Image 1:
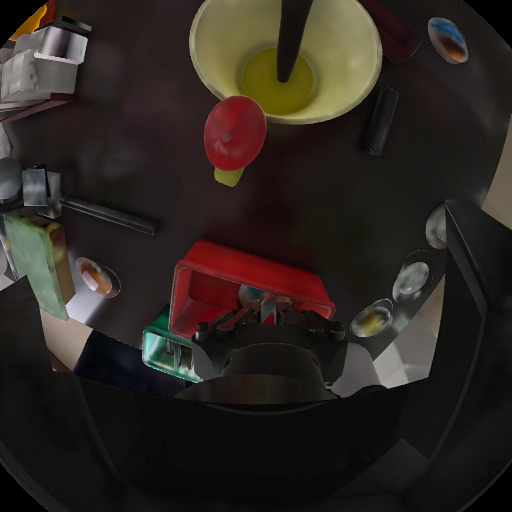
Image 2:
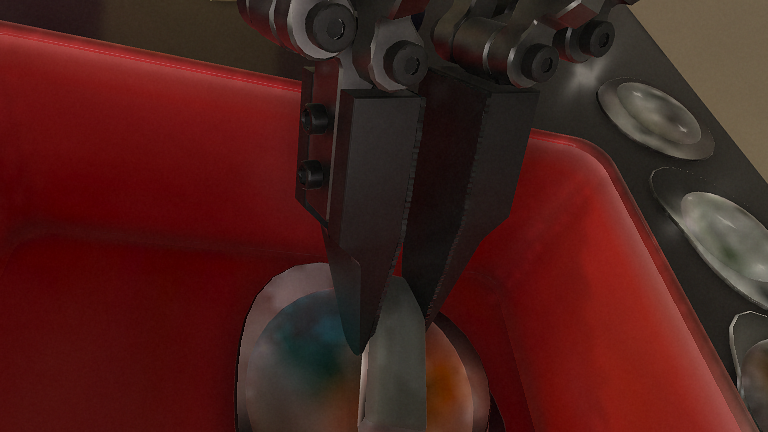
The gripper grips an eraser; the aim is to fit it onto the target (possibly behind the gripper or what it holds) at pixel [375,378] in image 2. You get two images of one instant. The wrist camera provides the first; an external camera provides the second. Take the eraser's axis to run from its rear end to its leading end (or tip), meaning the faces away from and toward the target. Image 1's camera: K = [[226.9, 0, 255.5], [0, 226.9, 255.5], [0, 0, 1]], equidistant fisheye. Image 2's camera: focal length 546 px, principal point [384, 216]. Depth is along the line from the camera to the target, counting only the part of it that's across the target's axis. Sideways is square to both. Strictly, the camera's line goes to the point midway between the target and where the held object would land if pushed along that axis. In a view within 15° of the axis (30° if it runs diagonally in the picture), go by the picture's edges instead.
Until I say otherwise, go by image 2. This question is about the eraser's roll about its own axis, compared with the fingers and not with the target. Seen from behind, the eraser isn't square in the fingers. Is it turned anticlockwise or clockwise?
clockwise
